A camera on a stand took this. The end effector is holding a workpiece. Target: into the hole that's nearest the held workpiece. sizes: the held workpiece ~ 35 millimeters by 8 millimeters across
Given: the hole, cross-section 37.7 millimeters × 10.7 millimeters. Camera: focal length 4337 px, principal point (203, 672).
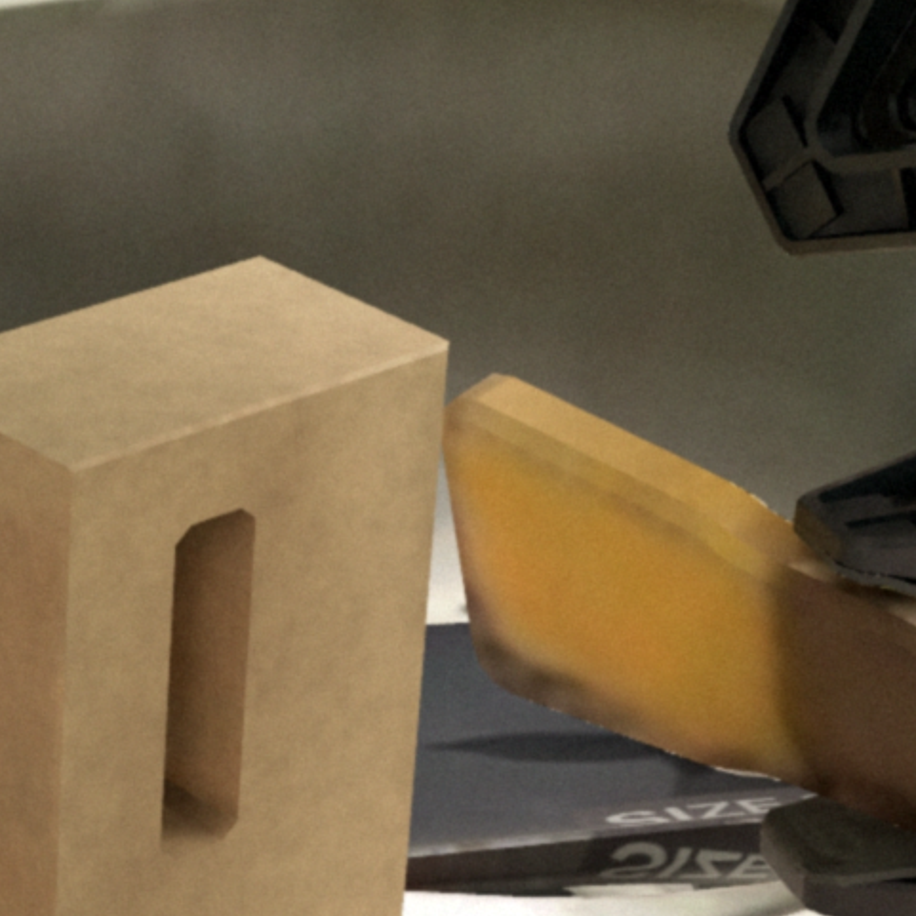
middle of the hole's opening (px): (207, 686)
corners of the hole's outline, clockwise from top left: (176, 530), (256, 502), (236, 834), (159, 866)
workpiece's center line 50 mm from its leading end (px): (866, 691)
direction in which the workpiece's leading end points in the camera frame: [-0.67, -0.33, 0.66]
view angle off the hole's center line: 50.1°
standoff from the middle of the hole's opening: 16.5 mm
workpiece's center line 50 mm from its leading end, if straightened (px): (864, 710)
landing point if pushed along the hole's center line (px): (357, 464)

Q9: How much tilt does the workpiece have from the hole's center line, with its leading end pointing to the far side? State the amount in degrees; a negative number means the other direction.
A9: 1.2

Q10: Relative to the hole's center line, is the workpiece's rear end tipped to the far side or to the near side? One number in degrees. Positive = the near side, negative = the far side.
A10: 1.2

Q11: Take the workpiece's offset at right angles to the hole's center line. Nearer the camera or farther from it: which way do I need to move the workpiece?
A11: Nearer the camera.

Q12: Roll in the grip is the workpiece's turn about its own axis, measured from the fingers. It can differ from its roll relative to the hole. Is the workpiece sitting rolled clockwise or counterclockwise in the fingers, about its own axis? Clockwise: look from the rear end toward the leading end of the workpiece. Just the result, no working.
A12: counterclockwise

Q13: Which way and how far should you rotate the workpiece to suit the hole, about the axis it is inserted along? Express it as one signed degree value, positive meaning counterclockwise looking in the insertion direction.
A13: -13.9°

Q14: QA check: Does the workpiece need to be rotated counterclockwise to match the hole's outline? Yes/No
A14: No

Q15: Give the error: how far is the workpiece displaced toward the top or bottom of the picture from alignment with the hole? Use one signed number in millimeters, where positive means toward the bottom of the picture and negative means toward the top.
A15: -26.8 mm

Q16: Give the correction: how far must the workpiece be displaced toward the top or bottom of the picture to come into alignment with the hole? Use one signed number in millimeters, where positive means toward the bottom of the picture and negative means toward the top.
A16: +26.8 mm

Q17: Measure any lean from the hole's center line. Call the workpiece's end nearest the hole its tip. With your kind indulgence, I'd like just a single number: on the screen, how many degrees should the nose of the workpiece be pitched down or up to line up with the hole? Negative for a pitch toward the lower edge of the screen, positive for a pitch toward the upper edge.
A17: +1.8°

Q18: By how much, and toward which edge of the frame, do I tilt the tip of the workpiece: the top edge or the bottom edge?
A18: 1.8° toward the top edge
